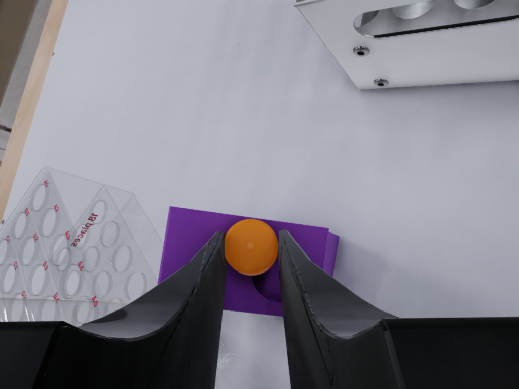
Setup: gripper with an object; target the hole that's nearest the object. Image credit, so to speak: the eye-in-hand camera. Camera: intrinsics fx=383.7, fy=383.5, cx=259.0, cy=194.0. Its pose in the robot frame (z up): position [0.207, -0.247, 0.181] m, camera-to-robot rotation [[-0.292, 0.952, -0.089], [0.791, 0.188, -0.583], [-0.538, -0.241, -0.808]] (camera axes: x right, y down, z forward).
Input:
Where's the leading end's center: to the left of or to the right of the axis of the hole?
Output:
Left
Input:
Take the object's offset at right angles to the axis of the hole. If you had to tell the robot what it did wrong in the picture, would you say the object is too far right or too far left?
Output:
I'd say it's too far left.
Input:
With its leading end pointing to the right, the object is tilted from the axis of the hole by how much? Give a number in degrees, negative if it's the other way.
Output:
8
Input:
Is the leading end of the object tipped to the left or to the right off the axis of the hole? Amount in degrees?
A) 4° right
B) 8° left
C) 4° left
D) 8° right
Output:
D
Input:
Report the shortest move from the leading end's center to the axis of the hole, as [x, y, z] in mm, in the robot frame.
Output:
[6.2, 11.2, -9.5]
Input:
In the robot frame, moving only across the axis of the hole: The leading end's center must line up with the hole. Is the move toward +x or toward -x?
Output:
+x
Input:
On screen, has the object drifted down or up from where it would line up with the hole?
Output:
Up
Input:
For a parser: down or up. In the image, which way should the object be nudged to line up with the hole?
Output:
down
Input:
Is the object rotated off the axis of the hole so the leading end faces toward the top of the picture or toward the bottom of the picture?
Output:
Down
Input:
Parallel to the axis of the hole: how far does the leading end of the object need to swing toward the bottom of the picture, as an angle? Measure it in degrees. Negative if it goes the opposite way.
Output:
-11
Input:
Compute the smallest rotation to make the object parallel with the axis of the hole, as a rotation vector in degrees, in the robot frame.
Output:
[-11, 6, -5]
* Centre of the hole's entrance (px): x=280, y=273
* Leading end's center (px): x=251, y=248
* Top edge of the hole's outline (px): x=280, y=244
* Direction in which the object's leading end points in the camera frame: [0.03, 0.25, 0.97]
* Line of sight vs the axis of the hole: 12°
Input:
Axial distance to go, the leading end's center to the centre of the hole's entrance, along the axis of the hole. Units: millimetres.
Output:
Can't tell exactly from nearly end-on: about 0 to 9 mm. A look from the side would help.
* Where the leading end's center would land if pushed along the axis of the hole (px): x=251, y=248
